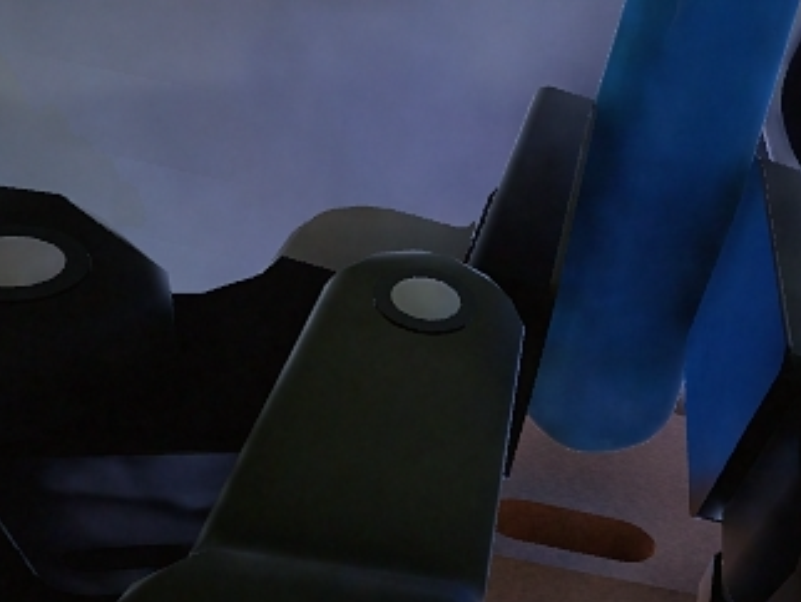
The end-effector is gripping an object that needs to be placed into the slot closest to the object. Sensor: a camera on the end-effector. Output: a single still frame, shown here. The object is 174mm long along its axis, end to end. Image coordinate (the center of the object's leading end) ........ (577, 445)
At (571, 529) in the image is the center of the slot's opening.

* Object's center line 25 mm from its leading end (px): (618, 310)
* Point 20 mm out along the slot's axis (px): (605, 403)
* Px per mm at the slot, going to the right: 7.1
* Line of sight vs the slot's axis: 55.6°
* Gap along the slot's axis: 5.8 mm
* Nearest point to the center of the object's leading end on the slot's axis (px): (580, 495)
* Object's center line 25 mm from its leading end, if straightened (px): (618, 289)
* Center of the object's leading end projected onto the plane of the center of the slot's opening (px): (569, 476)

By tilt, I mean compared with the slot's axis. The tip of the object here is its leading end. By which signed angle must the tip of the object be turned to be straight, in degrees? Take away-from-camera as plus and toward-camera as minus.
-15.2°

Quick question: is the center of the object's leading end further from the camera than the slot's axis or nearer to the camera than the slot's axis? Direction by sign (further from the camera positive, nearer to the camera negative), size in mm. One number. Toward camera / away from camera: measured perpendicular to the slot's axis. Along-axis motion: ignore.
14.1

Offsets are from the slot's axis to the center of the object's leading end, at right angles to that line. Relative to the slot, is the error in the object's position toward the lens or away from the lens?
Away from the lens
